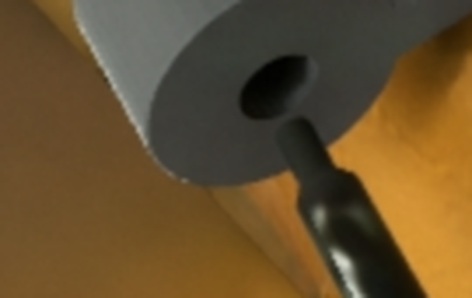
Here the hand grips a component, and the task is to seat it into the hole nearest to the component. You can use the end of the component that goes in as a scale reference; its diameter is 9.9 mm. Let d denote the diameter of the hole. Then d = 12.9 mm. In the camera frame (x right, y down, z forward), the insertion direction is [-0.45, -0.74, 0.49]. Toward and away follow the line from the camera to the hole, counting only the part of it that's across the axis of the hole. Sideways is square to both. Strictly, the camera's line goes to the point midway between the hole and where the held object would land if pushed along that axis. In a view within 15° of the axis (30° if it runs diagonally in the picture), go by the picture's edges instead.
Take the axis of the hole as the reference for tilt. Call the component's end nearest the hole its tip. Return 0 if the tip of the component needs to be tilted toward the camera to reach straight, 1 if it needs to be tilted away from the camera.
0
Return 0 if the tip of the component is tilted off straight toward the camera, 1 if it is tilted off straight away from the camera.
1
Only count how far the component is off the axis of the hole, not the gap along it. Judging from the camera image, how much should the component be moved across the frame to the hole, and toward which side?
1.7 mm toward the right
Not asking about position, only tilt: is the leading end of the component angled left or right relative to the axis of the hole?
right
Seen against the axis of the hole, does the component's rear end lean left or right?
left
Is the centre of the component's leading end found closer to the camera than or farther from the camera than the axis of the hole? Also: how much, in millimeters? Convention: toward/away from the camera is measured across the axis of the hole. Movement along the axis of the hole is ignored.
0.0 mm
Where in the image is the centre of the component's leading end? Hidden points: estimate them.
(293, 132)
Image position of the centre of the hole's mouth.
(278, 88)
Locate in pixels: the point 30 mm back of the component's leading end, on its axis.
(378, 286)
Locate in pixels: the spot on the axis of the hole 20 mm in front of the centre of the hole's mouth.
(341, 184)
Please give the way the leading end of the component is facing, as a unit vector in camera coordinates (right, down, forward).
[-0.37, -0.74, 0.56]
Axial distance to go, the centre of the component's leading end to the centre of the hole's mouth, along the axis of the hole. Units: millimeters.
8.2 mm
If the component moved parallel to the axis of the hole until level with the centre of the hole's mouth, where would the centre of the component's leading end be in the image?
(268, 94)
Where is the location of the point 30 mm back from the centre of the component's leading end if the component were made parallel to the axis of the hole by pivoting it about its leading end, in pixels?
(394, 288)
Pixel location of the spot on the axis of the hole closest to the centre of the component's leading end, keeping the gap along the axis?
(303, 126)
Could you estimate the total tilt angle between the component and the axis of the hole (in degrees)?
6°
